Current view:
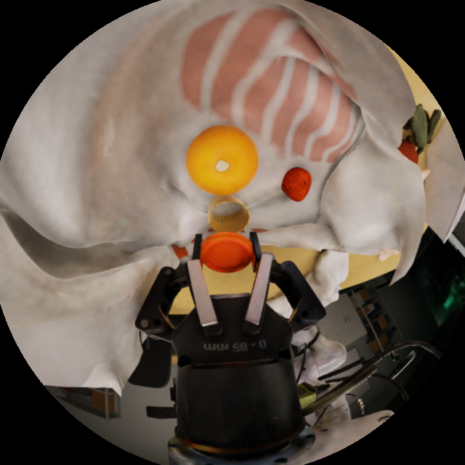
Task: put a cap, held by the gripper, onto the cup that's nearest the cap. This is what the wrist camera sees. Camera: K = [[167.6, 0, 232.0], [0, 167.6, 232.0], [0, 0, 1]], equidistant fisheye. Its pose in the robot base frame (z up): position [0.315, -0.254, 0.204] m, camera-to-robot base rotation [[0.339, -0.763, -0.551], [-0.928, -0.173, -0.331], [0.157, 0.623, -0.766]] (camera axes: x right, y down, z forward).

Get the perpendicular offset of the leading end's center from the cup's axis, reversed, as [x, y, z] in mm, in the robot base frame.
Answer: [16.6, -2.1, 0.0]
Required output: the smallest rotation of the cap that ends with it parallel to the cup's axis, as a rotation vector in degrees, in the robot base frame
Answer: [7, 1, 0]
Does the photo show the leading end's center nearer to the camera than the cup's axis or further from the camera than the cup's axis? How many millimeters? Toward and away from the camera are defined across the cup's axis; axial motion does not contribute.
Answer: 13.6 mm further
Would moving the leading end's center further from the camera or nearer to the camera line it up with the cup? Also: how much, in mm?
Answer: 13.6 mm nearer
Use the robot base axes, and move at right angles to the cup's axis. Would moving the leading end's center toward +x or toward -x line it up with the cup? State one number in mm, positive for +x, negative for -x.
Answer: 16.6
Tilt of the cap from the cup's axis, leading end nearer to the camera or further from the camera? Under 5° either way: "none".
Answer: none
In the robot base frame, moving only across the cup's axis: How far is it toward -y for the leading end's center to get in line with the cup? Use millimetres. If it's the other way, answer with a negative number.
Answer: 2.1
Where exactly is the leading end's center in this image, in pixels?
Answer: x=226, y=251
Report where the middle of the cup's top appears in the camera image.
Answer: x=229, y=219
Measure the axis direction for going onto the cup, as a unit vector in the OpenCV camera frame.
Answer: [-0.16, -0.62, 0.77]
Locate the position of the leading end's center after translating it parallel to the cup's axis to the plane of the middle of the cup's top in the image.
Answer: x=222, y=230
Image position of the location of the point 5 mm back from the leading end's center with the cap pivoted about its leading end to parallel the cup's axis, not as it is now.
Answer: x=227, y=255
